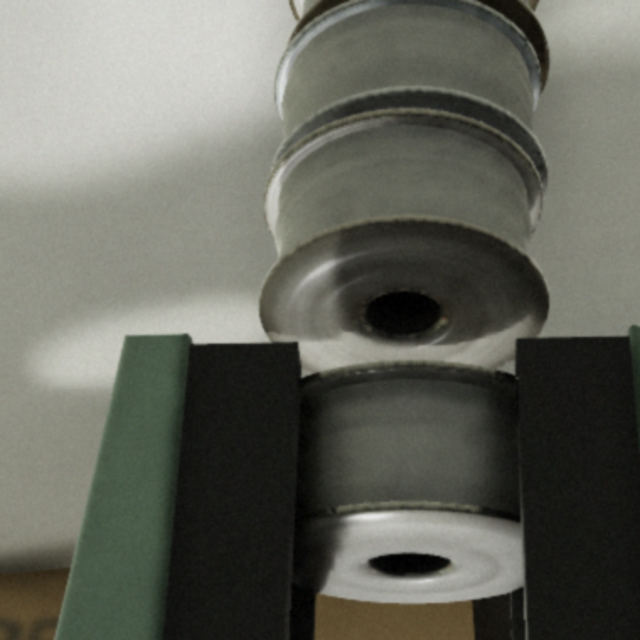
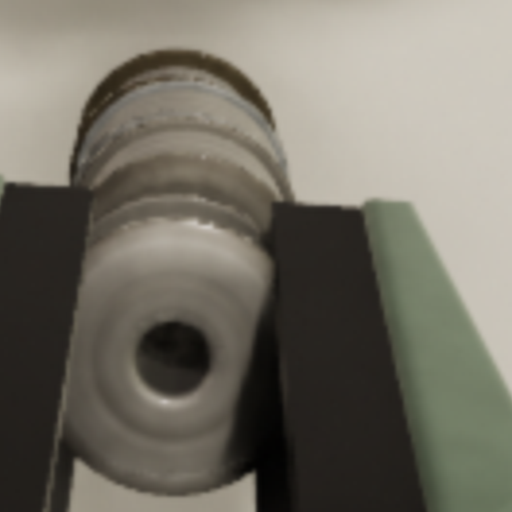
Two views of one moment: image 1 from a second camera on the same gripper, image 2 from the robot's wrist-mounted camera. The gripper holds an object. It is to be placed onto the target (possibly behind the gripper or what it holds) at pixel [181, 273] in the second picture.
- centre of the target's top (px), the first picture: [403, 319]
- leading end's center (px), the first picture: [409, 412]
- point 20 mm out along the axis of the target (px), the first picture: [405, 553]
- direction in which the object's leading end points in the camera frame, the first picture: [0.03, -0.94, 0.34]
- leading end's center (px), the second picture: [173, 320]
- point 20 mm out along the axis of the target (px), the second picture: [176, 375]
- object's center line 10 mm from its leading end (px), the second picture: [173, 353]
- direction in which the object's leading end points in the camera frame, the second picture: [0.01, -0.02, 1.00]
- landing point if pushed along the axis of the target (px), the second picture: [176, 278]
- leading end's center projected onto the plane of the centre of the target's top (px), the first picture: [408, 315]

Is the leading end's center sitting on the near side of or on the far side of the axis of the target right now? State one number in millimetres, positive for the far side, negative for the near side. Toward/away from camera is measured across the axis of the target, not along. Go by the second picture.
0.6

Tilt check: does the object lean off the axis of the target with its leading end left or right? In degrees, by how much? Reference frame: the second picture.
left, 1°

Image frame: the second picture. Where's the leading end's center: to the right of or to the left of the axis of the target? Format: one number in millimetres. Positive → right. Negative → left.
-0.4

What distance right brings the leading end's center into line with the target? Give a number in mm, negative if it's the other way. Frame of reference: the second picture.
0.4

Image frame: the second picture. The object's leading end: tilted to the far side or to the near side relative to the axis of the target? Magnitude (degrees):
far side, 10°

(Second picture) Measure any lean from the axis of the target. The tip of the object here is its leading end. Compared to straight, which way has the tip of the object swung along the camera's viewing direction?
Away from the camera
